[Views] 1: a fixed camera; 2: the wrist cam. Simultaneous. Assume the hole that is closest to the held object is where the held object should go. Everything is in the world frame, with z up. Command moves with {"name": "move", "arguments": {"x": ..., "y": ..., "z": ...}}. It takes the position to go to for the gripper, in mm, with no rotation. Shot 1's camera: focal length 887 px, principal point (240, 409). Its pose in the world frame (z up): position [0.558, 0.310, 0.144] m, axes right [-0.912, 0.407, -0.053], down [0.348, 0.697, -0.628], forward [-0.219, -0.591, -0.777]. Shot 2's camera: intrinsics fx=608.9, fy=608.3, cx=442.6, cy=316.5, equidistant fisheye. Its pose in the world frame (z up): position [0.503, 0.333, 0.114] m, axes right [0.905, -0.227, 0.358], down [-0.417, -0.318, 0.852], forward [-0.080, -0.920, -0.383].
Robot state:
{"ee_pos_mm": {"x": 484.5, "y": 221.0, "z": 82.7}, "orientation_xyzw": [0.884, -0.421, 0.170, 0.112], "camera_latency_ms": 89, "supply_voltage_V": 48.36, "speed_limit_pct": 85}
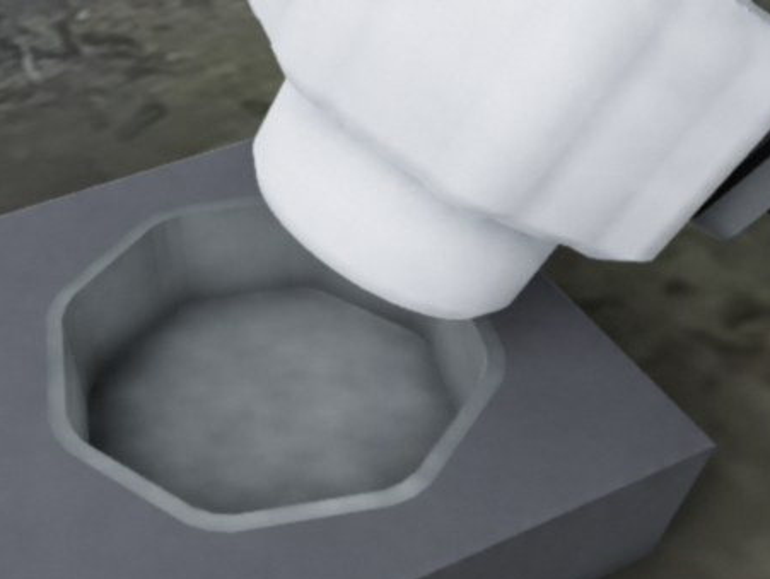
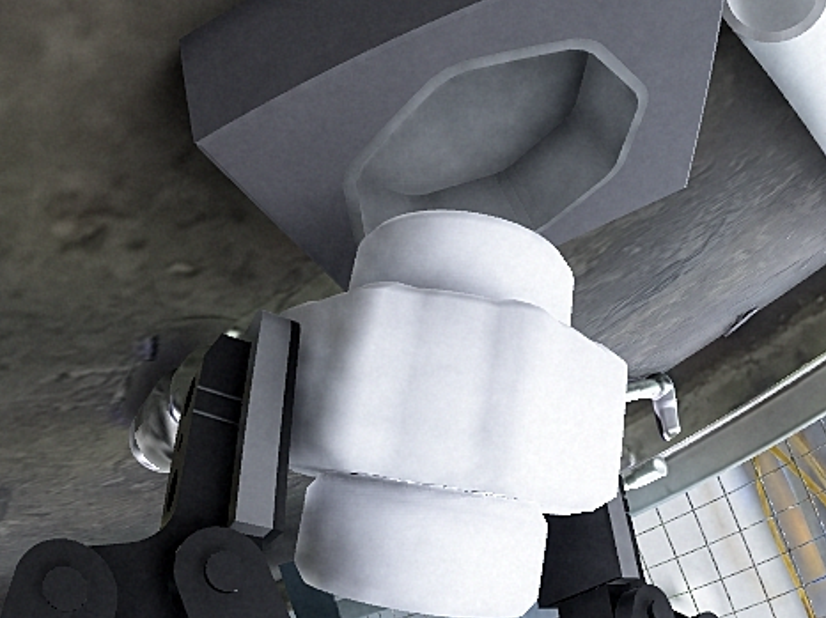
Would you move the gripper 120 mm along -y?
{"name": "move", "arguments": {"x": 484.5, "y": 101.0, "z": 82.7}}
